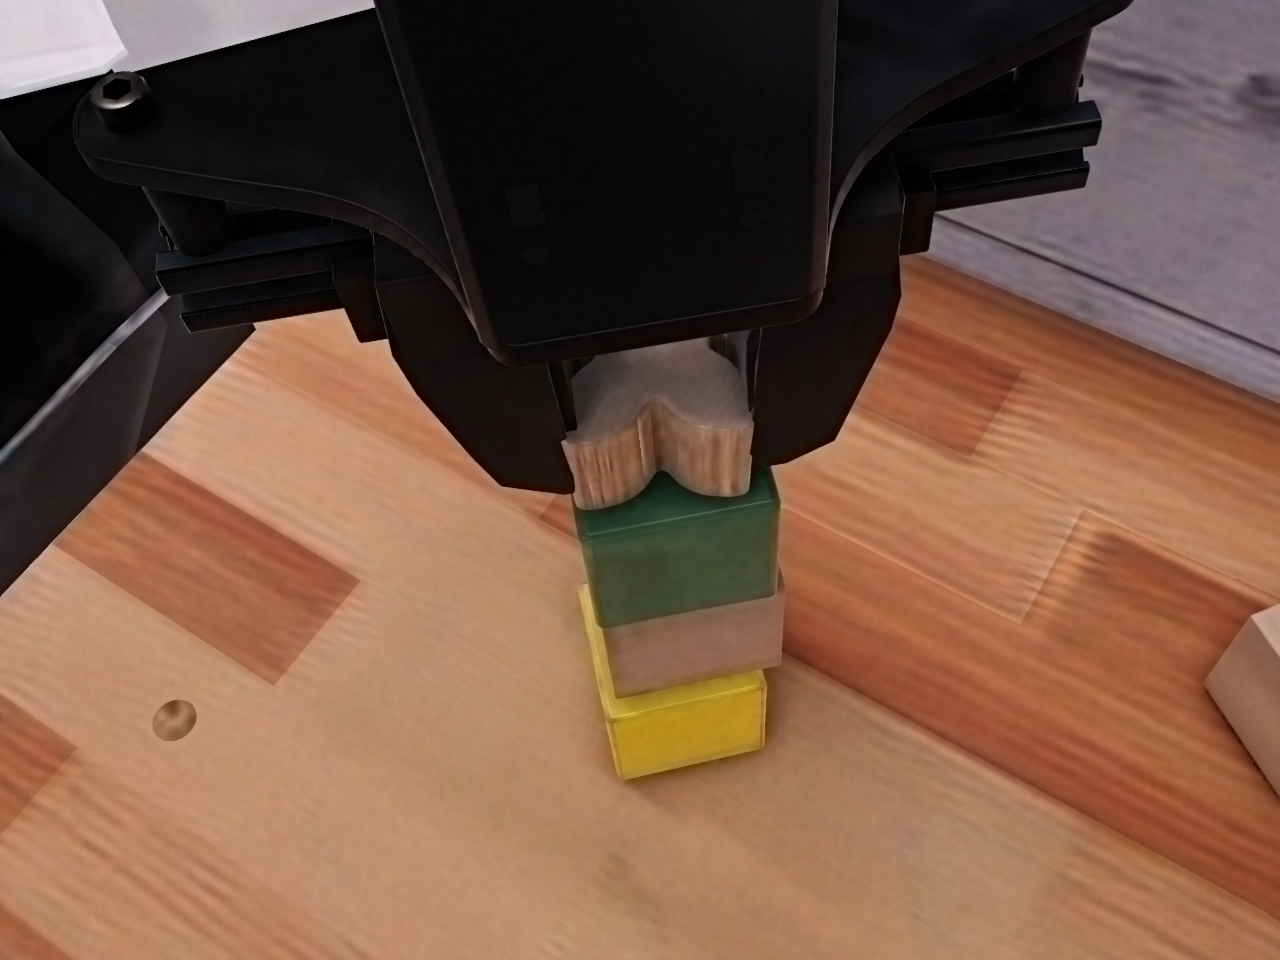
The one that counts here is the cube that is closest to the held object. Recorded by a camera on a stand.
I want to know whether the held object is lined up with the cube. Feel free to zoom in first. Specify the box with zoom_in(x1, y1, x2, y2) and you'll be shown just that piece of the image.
zoom_in(450, 190, 890, 630)
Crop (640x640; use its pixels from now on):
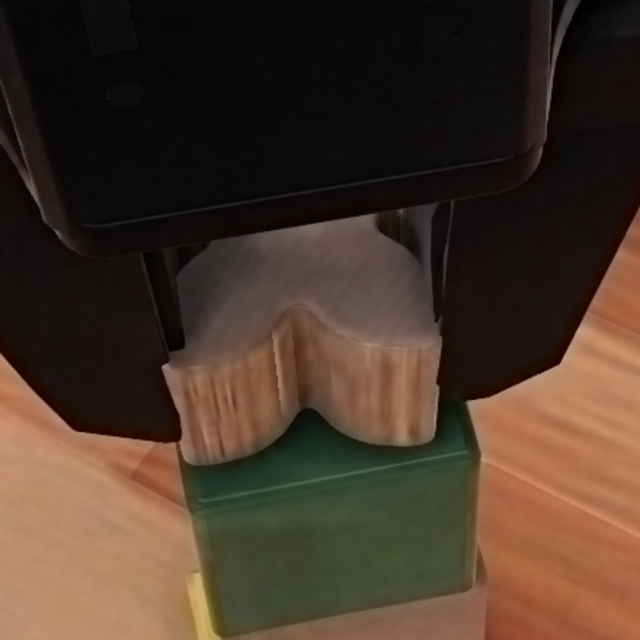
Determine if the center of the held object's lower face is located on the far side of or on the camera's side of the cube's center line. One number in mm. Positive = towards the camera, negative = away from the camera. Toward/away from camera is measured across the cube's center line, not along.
0
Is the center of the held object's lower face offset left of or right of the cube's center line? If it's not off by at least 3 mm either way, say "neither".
neither
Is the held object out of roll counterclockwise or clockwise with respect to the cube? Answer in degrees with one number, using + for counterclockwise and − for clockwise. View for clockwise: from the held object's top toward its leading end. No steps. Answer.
-6
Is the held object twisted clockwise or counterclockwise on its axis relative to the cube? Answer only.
Clockwise
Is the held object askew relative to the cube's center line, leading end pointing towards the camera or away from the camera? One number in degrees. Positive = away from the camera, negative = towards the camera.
11
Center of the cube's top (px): (308, 360)
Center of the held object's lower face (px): (301, 341)
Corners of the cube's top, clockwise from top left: (143, 271), (418, 220), (485, 456), (187, 513)
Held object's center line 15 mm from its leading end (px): (296, 275)
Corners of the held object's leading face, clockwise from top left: (167, 241), (414, 218), (441, 445), (183, 469)
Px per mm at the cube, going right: 10.1
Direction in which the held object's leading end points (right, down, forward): [0.04, 0.35, 0.93]
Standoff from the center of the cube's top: 4 mm
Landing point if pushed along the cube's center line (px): (303, 361)
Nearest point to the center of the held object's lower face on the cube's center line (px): (306, 339)
